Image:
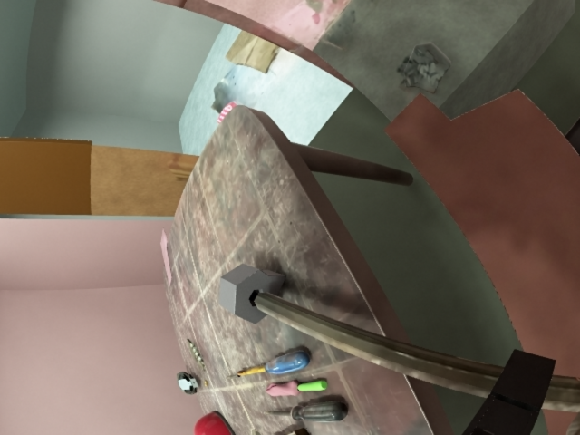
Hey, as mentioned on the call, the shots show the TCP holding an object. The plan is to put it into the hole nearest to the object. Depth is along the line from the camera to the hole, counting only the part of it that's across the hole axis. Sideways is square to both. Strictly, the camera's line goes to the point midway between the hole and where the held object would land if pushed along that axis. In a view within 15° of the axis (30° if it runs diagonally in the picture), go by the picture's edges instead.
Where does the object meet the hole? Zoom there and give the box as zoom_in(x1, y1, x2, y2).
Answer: zoom_in(250, 250, 350, 350)
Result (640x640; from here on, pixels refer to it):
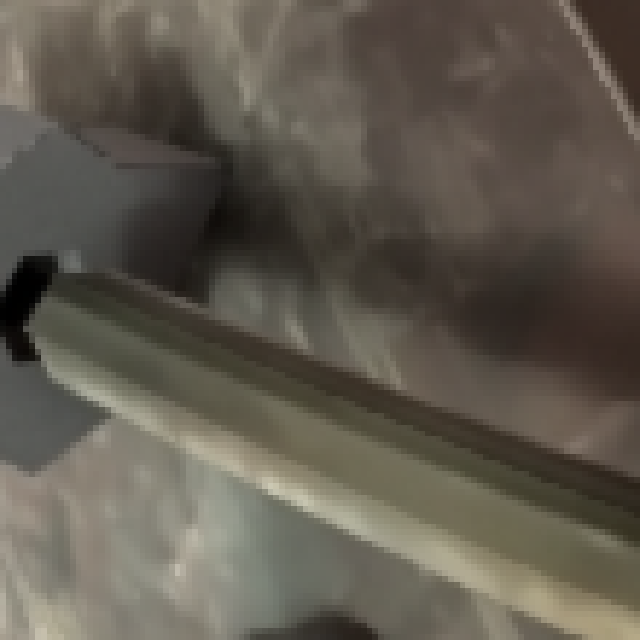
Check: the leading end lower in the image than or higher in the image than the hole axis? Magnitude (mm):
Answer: 0 mm
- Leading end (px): [72, 319]
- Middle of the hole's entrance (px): [45, 307]
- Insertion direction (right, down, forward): [-0.66, -0.04, 0.75]
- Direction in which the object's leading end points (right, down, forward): [-0.67, -0.04, 0.74]
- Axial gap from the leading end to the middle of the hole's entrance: 10 mm
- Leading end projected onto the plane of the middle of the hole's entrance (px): [39, 302]
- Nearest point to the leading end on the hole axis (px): [79, 323]
